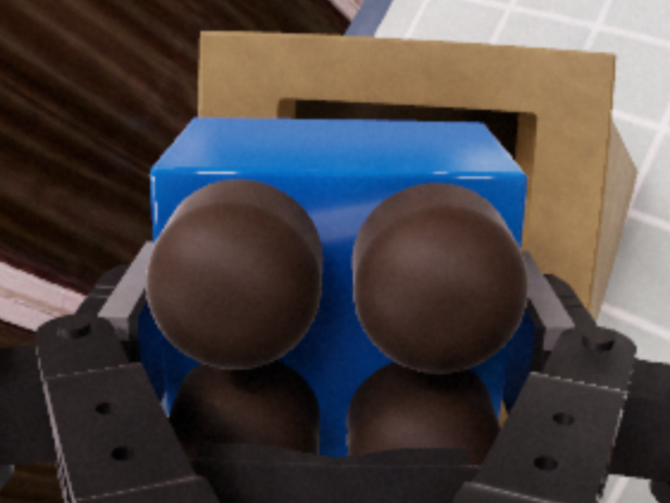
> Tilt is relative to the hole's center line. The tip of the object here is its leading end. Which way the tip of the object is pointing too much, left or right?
It points too much to the left.
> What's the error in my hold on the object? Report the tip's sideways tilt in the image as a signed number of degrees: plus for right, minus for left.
-5°
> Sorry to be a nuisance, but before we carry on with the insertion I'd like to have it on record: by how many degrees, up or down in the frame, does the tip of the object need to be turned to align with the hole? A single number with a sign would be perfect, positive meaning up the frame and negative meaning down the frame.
-6°
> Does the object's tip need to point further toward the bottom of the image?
Yes
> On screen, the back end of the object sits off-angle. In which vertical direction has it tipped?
Down
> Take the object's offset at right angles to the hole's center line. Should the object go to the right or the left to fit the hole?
It should go to the right.
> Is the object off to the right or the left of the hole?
It's off to the left.
